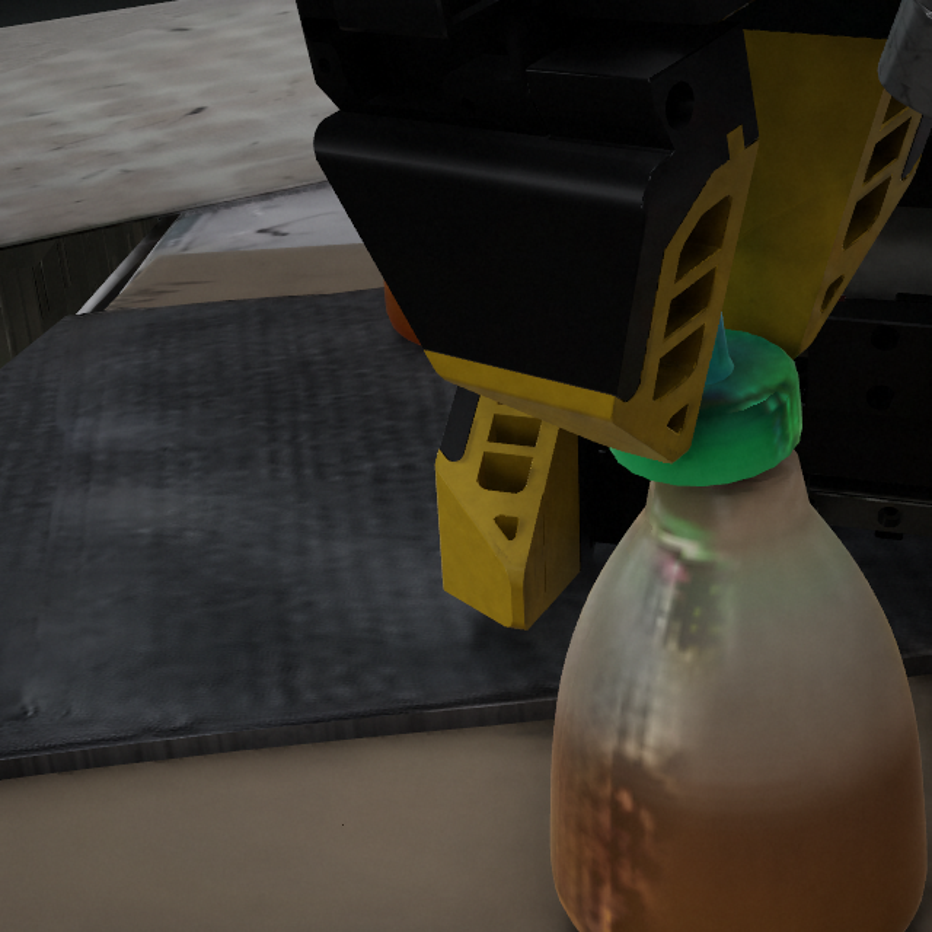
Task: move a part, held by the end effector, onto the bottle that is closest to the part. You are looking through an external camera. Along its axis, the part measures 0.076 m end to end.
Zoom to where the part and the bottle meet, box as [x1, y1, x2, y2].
[520, 280, 840, 600]
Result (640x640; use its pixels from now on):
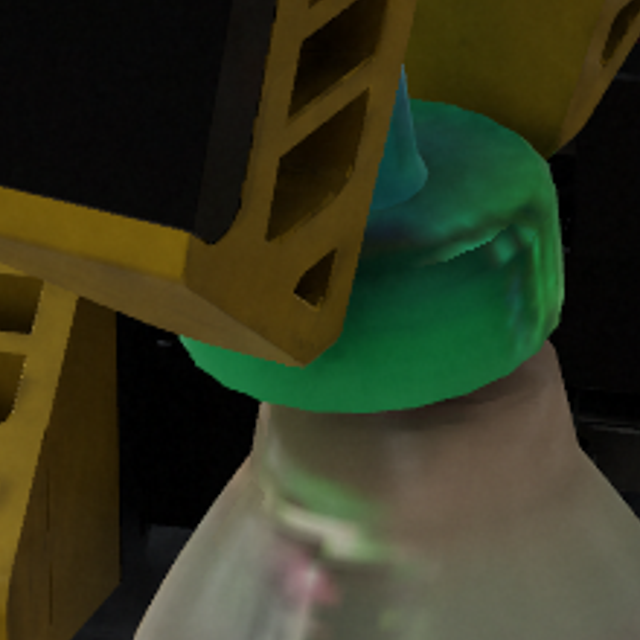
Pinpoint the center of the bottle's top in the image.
(411, 359)
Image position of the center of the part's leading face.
(368, 312)
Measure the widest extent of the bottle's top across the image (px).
294 px
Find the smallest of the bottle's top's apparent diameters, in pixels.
115 px
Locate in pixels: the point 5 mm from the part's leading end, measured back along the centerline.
(365, 261)
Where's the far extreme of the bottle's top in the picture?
(409, 304)
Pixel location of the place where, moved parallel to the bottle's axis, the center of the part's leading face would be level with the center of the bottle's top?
(370, 367)
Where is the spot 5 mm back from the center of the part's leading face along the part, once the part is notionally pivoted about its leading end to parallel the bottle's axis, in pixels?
(367, 256)
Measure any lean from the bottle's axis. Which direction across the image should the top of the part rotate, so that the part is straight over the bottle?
Right
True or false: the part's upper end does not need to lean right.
false
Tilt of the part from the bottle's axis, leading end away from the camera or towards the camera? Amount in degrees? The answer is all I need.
Away, 10°
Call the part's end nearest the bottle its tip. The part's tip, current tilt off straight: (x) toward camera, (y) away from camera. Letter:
y
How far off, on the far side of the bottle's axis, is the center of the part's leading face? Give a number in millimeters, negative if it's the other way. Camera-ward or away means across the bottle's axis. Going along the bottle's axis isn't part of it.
-1.4
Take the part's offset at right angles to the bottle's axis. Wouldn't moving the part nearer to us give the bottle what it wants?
No
